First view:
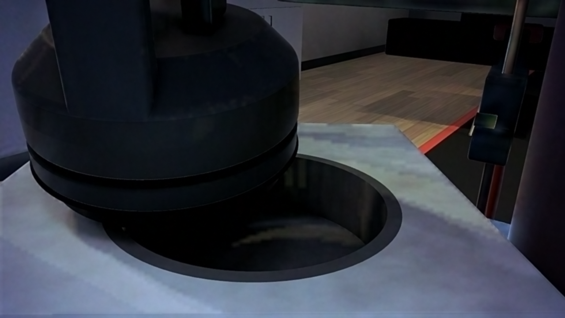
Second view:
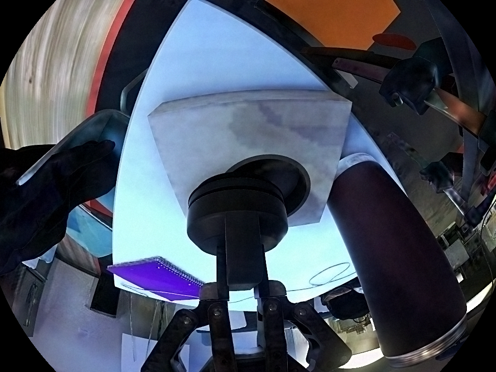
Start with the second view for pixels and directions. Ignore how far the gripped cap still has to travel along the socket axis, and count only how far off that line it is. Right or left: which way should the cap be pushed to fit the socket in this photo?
It should be pushed to the right.
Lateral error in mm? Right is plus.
-25.2 mm
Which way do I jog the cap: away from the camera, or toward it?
away
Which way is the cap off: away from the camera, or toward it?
toward
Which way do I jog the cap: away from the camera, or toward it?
away
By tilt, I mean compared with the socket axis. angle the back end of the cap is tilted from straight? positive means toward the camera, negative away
-11.1°
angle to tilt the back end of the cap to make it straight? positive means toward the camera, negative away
+11.1°
